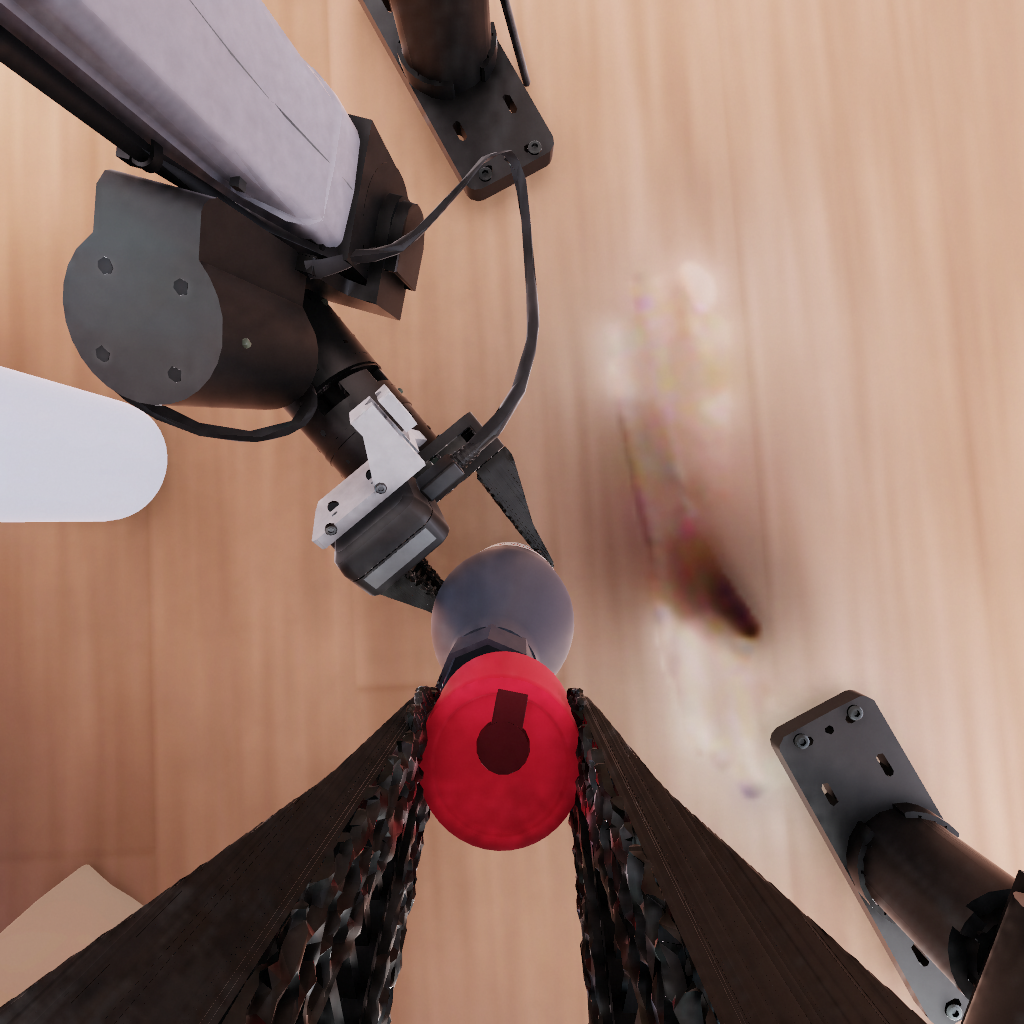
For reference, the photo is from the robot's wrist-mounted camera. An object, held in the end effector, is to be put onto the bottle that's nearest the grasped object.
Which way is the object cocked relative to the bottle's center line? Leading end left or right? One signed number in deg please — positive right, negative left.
0
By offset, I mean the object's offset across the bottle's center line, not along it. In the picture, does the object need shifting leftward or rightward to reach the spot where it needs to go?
It needs shifting leftward.
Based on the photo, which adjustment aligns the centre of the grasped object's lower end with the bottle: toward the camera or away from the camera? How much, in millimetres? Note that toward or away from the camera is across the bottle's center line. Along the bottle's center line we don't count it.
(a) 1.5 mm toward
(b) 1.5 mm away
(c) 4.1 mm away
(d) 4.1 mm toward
d
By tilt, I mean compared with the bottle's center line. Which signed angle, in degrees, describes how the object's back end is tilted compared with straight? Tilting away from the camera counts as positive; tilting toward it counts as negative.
-2°
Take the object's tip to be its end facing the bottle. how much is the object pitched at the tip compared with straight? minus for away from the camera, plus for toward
-2°
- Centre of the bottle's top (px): [487, 694]
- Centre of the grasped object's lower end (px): [503, 720]
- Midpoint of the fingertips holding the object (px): [503, 712]
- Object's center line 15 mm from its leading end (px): [501, 753]
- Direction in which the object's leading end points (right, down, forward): [0.02, 0.08, 1.00]
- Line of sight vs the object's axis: 23 degrees
